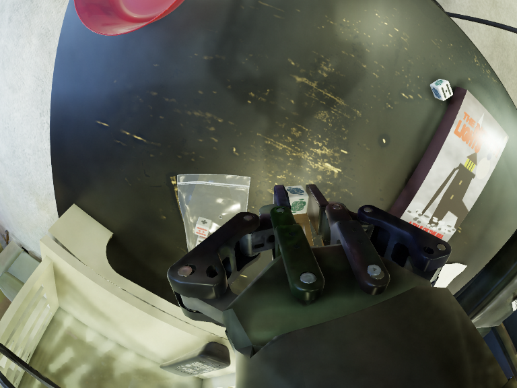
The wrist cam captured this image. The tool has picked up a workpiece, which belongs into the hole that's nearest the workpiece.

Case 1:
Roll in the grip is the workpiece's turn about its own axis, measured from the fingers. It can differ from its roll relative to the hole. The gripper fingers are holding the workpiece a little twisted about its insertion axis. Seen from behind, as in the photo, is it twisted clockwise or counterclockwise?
Counterclockwise

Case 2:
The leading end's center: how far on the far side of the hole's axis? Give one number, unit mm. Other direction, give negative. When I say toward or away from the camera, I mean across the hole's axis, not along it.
-4.3

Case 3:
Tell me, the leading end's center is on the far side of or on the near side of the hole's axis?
near side

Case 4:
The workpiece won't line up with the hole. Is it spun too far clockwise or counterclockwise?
It's spun 13° too far counterclockwise.

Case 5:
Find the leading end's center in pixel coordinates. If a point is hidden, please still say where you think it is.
(293, 208)

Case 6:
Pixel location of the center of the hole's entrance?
(293, 230)

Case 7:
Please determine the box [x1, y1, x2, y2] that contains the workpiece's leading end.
[280, 202, 306, 216]

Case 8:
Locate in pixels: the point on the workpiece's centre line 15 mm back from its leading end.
(295, 191)

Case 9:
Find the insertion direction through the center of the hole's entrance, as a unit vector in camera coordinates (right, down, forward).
[-0.02, 0.85, 0.52]

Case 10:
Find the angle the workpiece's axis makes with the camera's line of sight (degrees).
56°

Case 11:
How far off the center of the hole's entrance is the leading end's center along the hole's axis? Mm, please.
24.4 mm

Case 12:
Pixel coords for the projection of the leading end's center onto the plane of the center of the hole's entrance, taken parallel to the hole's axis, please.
(290, 233)
